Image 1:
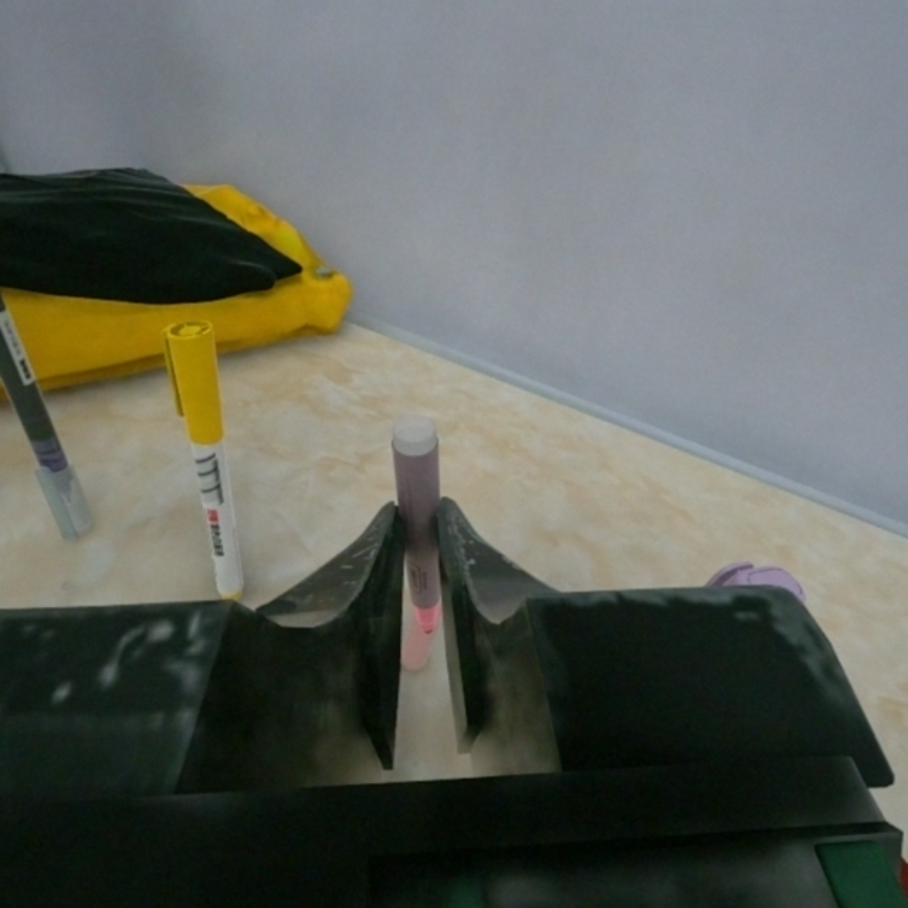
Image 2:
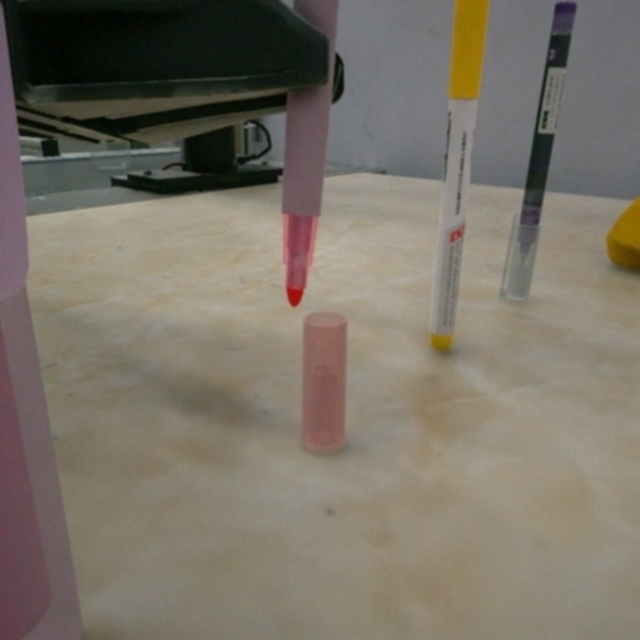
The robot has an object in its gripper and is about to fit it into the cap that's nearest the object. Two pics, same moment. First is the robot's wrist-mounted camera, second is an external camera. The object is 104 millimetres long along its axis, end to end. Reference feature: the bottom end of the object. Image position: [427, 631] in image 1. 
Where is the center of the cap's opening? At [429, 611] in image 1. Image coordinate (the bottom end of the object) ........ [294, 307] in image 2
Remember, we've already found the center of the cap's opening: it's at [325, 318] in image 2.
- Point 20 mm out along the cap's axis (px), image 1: [438, 584]
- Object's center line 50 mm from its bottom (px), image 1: [422, 556]
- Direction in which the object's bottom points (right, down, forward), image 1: [0.00, 0.74, 0.67]
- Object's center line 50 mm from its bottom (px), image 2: [306, 128]
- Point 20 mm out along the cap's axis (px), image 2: [326, 249]
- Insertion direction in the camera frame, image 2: [-0.01, 0.94, 0.35]
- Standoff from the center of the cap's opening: 1.9 mm
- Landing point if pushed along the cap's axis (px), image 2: [294, 313]
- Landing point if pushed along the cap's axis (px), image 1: [426, 633]
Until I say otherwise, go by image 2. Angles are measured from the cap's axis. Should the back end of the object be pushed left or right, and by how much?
Left, 4°
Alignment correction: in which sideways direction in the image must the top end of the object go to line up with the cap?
Left
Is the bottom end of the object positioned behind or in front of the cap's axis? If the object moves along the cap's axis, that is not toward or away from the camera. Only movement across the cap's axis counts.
Behind
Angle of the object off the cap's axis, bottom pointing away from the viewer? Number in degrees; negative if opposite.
-12
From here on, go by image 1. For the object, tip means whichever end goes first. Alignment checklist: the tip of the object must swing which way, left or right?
left
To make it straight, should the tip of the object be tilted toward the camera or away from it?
The tip should be tilted 4° toward the camera.
